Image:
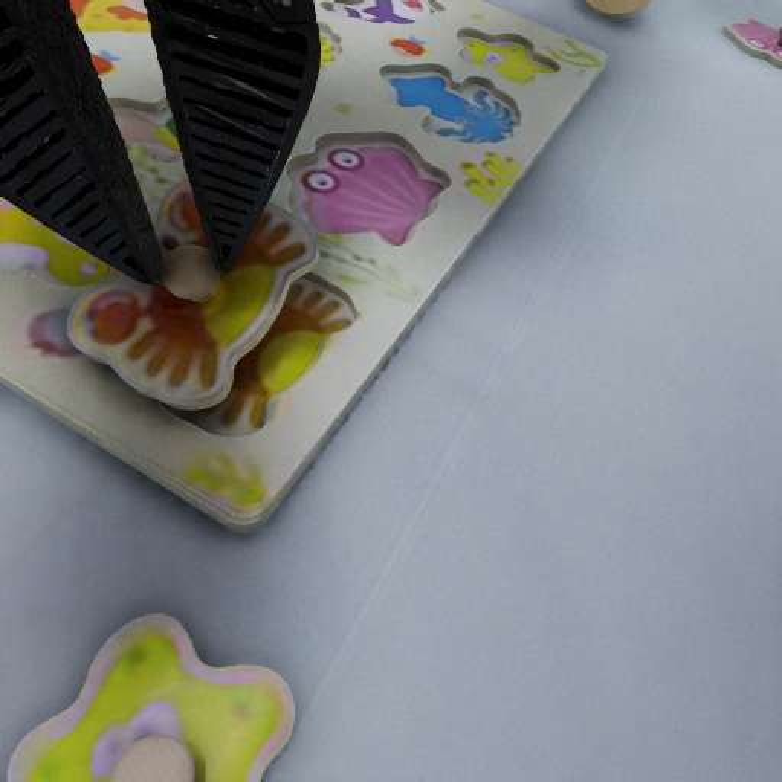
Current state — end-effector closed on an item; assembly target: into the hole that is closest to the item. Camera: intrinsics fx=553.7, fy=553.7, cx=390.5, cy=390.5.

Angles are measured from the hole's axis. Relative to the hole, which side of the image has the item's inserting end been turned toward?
Right
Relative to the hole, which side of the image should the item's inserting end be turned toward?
Left
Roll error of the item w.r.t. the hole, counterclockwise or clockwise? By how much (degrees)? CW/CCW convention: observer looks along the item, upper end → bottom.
4° counterclockwise
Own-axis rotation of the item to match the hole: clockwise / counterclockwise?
Clockwise
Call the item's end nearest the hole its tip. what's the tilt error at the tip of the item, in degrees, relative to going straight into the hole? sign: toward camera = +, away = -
-13°
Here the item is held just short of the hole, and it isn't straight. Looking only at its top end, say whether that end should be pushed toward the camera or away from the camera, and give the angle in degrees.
Away from the camera, 13°
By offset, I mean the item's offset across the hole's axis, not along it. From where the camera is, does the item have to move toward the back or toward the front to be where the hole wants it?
front
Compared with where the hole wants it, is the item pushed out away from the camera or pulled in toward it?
Pushed out
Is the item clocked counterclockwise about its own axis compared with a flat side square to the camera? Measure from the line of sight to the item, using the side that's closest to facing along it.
Yes
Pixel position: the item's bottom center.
x=199, y=289
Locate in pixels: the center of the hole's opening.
x=243, y=330
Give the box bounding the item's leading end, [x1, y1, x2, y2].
[75, 187, 316, 409]
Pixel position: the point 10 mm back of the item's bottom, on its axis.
x=187, y=268
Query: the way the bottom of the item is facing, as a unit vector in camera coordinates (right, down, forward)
[-0.04, 0.33, 0.94]
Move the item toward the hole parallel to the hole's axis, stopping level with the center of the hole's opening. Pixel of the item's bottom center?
x=204, y=319
